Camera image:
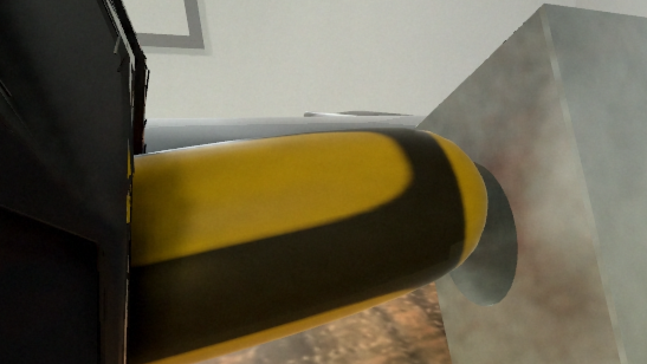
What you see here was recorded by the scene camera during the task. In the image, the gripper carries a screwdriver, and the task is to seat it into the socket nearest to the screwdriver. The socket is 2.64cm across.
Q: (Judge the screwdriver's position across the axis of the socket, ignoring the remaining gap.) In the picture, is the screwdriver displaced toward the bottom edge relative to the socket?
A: No
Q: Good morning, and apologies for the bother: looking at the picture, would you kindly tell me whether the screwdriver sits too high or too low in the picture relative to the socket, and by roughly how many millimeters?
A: Too high, by 7.1 mm
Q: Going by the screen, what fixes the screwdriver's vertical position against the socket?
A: Bring it lower
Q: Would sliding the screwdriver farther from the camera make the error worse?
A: No
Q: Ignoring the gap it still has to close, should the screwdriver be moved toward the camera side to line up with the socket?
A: No
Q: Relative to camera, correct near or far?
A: Far
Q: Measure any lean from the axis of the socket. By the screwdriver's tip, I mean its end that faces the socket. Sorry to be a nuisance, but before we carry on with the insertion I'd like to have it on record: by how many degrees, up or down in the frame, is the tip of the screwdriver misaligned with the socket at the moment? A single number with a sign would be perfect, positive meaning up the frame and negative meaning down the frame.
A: +5°
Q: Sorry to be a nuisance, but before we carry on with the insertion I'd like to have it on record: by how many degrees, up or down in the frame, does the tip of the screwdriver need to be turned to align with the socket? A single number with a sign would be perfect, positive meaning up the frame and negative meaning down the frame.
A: -5°
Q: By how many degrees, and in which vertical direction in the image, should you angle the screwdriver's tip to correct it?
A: 5° down
